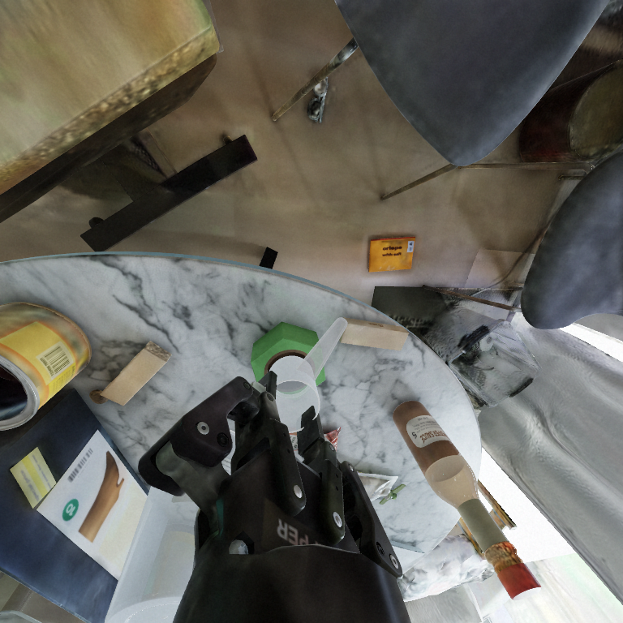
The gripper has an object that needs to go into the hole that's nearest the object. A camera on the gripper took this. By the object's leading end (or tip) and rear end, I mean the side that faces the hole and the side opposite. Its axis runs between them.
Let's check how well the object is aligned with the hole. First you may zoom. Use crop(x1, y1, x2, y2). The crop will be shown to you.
crop(200, 330, 340, 470)
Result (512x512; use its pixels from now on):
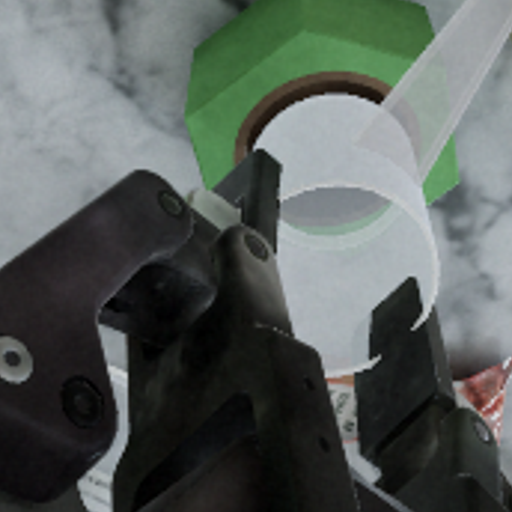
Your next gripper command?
Tilt the object's rear end 2 degrees right and 11 degrees farther from the camera, pivoting on its leading end. Move the object 0.5 mm left. Then push it straight in.
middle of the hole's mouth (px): [328, 152]
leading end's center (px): [332, 169]
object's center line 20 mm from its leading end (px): [333, 210]
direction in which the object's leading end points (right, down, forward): [-0.09, -0.23, 0.97]
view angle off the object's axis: 29 degrees
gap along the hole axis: 7.6 mm
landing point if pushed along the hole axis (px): [330, 151]
